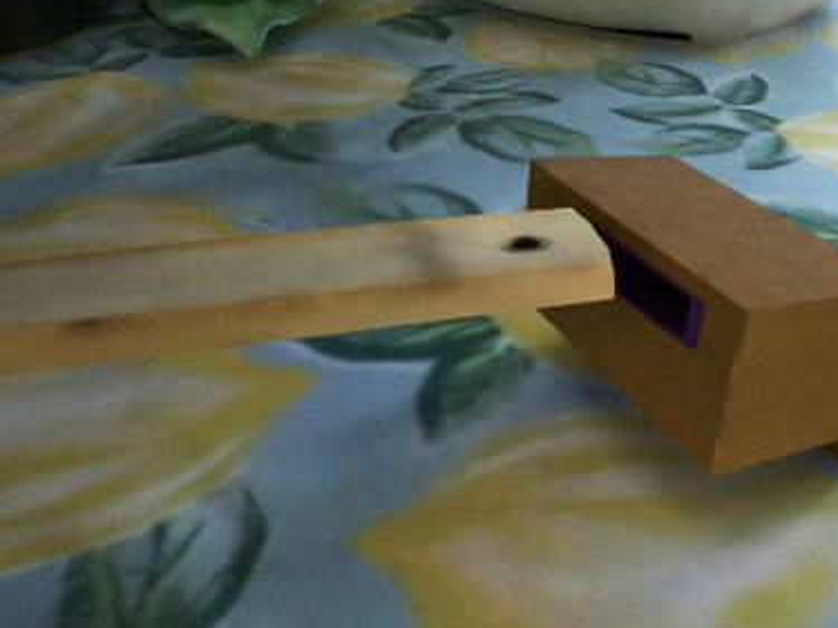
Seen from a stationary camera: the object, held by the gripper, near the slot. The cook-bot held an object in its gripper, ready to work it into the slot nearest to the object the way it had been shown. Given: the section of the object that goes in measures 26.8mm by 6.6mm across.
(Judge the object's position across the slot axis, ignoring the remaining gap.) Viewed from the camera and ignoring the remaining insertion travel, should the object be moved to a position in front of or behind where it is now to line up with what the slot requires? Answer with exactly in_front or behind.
in_front
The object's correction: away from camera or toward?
Toward the camera.
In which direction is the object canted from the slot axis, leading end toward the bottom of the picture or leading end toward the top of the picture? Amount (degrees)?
0°
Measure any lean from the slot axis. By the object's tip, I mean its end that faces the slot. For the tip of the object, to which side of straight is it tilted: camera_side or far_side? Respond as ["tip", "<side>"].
["tip", "camera_side"]
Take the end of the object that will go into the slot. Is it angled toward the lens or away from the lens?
Toward the lens
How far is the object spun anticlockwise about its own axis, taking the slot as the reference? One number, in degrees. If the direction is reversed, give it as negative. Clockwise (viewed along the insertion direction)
+2
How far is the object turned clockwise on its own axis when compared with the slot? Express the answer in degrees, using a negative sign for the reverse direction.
-2
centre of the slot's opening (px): (640, 284)
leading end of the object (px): (600, 250)
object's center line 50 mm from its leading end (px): (276, 284)
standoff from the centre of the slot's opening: 4.2 mm
